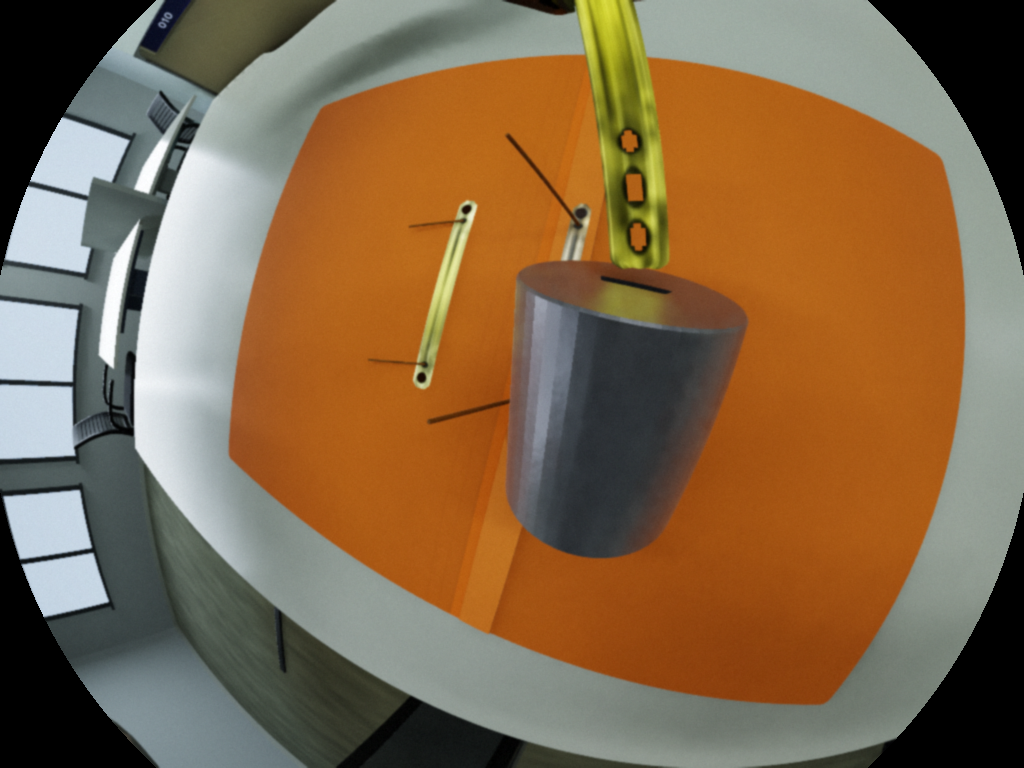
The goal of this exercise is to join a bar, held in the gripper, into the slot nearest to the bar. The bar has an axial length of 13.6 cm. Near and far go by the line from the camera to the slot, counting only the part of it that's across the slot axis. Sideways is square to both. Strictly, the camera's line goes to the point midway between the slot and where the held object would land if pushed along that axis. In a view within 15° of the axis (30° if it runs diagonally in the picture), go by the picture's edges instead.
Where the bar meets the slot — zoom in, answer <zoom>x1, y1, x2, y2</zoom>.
<zoom>470, 10, 820, 360</zoom>
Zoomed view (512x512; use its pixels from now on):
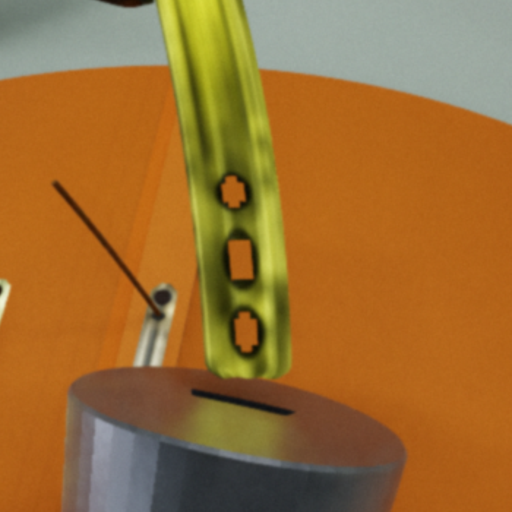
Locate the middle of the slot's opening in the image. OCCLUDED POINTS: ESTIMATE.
(241, 402)
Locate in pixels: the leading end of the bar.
(247, 377)
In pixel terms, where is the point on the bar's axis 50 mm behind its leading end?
(212, 66)
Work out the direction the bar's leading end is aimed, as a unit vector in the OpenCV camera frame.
[0.12, 0.90, 0.42]
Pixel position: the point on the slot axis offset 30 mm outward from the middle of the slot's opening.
(265, 202)
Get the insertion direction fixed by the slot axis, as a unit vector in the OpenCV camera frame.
[-0.05, 0.86, 0.50]
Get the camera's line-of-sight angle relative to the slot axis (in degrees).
77.9 deg
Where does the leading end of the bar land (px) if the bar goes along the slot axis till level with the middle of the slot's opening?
(244, 399)
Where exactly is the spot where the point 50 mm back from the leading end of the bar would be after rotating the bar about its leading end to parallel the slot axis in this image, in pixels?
(275, 63)
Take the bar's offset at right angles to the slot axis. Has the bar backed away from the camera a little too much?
Yes
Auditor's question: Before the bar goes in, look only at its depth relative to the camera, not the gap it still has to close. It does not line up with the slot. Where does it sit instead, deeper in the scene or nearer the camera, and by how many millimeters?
Deeper in the scene, 2.1 mm
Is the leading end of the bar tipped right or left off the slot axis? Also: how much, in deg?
Right, 10.7 deg
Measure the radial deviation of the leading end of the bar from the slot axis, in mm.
2.1 mm
